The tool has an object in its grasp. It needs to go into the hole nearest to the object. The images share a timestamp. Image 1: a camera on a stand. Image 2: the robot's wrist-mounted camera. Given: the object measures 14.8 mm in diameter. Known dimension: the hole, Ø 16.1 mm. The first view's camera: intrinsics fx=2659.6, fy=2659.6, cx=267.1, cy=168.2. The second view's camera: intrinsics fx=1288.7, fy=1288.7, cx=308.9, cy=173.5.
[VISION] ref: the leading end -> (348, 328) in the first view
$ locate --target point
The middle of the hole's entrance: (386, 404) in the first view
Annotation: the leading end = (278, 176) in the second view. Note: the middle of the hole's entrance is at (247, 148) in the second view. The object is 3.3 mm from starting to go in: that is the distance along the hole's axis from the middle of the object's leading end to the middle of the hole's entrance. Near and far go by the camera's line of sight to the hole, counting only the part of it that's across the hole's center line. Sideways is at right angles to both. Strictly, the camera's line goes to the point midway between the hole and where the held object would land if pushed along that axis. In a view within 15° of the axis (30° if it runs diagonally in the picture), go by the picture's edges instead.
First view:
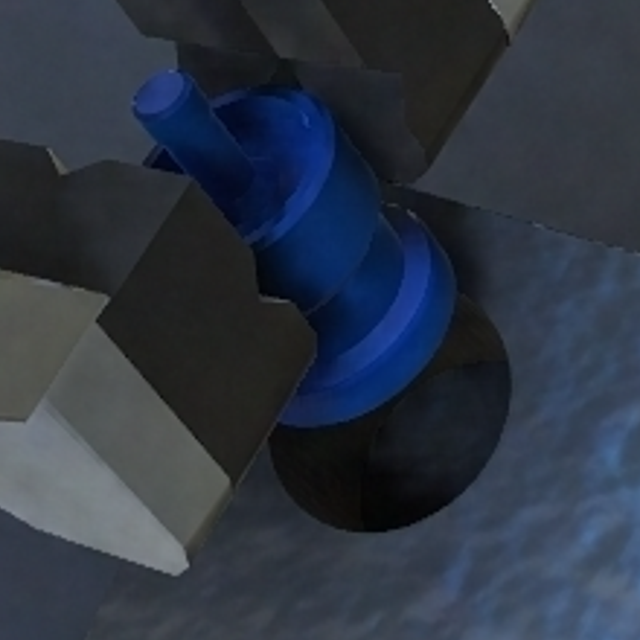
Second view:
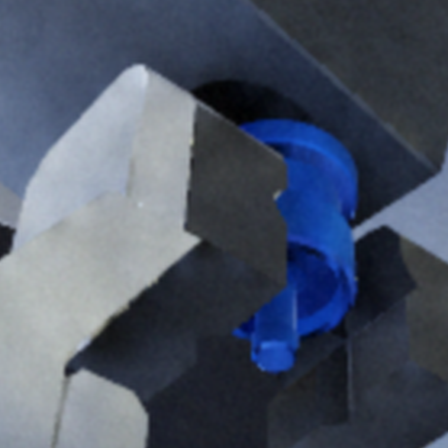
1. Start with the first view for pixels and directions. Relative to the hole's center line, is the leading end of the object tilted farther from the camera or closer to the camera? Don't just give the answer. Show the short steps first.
Leading end at (348, 328)
20 mm back along its center line: (184, 119)
If it were straight, that would be at (191, 188)
The difference has a component of 57.7 px farther from the camera
At about 14.19 px/mm, that's 57.7 / 14.19 = 4.1 mm
Its tail end leans asin(4.1 / 20) = 12° that way, so its leading end points closer to the camera
=> Closer

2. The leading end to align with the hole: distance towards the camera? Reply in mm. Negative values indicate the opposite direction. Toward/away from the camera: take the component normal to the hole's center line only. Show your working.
The first view: leading end at (348, 328), hole at (386, 404)
The second view: leading end at (278, 176), hole at (247, 148)
Let g be the gap along the axis, d the offset away from the first view's camera, and s the offset downward in the first view
s ≈ -1.9 mm
In the first view it looks 4.7 mm out along the axis: 0.54 g + 0.84 d + 0.01 s = 4.7
In the second view it looks 1.2 mm out along the axis: 0.67 g - 0.56 d - 0.48 s = 1.2
Solving: g = 3.3 mm, d = 3.5 mm
=> 3.5

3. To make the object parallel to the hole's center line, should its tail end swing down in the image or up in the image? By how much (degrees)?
Down, 8°
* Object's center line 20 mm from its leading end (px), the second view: (274, 338)
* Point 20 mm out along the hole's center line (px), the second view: (182, 294)
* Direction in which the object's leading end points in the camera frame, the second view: [0.00, -0.66, 0.75]
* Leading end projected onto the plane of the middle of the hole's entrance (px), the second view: (287, 154)
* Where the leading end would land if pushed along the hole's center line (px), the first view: (371, 348)

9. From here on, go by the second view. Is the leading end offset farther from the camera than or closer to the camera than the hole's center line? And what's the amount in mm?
Closer, 1.3 mm

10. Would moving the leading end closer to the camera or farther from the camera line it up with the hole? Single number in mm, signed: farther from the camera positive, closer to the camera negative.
1.3

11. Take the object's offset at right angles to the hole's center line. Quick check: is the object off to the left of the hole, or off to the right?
It's off to the right.

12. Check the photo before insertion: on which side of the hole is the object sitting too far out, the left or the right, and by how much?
The right, 3.7 mm
